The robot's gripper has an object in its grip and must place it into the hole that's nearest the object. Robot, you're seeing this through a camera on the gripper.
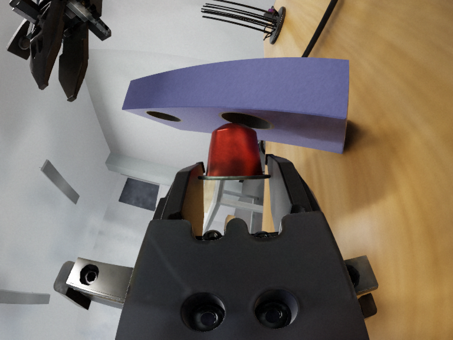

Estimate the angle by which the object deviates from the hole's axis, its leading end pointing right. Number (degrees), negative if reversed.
-14

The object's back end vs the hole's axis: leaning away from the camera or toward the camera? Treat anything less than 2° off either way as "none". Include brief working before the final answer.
If it were straight, the object would be seen about 78° from end-on
It's seen about 77° from end-on
Its back end leans 78 - 77 = 1° toward the camera, so its leading end points away from the camera
Answer: none
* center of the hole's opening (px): [246, 121]
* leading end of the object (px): [233, 125]
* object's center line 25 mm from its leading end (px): [234, 173]
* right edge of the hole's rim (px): [270, 127]
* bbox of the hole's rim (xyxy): [221, 112, 271, 128]
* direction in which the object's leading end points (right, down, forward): [-0.02, -1.00, 0.00]
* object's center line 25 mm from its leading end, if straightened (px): [222, 172]
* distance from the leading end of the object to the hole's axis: 7.4 mm
